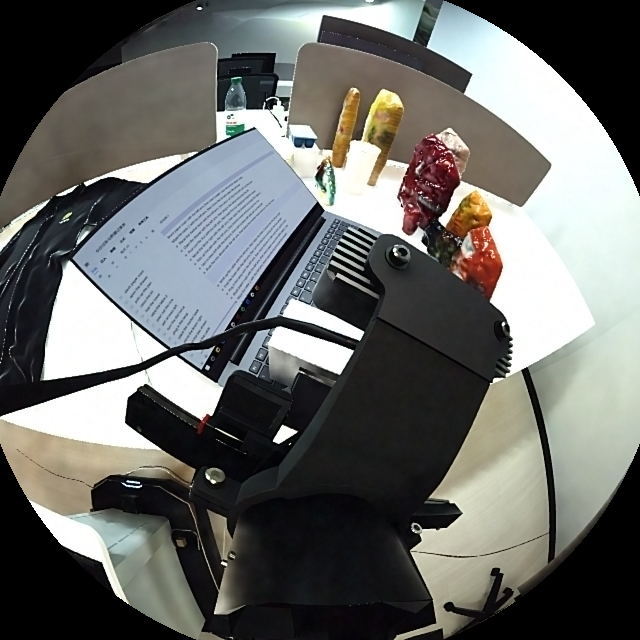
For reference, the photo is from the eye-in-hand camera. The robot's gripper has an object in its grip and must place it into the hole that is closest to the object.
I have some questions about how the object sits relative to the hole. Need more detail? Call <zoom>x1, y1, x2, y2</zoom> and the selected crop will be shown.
<zoom>260, 350, 360, 450</zoom>
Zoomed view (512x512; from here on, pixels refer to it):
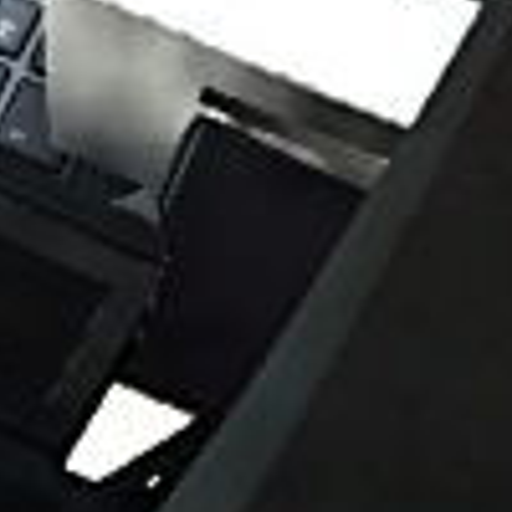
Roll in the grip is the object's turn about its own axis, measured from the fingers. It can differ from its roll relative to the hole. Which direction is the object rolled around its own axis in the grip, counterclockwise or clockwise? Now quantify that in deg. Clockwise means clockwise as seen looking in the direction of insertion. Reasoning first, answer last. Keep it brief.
Across its leading end, its midline runs from (190, 116) to (417, 224)
Square in the fingers, that would run from (190, 117) to (418, 223)
So it's rolled about 1° clockwise
=> Clockwise, 1°
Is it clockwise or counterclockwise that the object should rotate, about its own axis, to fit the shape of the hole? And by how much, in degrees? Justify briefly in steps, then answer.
Across its leading end, its midline runs from (190, 116) to (417, 224)
Matched to the hole, that would run from (187, 123) to (424, 218)
So it's rolled about 9° clockwise
=> Counterclockwise, 9°
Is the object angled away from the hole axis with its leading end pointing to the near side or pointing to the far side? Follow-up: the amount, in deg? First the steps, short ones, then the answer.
If it were straight, the object would be seen about 74° from end-on
It's seen about 67° from end-on
Its tail end leans 74 - 67 = 7° to the near side, so its leading end points to the far side
=> Far side, 7°
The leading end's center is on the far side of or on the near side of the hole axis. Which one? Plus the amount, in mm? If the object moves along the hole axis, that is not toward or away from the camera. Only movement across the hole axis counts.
Unclear from this view: somewhere between 8.0 mm to the near side and 4.0 mm to the far side. A closer look or another angle would help.
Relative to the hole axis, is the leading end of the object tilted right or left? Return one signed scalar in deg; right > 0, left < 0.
-1
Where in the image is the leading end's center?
(306, 172)
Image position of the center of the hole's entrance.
(318, 143)
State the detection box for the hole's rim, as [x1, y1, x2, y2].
[197, 85, 443, 196]
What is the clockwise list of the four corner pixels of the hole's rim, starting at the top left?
(203, 85), (443, 182), (426, 196), (197, 103)
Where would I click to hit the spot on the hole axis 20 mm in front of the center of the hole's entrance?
(272, 262)
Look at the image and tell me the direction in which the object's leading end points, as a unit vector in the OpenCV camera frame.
[0.31, -0.73, 0.61]
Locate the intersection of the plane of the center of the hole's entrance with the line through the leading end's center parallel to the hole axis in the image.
(321, 134)
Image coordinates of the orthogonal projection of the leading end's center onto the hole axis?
(304, 180)
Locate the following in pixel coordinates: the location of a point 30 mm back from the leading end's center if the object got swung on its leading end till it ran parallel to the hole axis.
(233, 360)
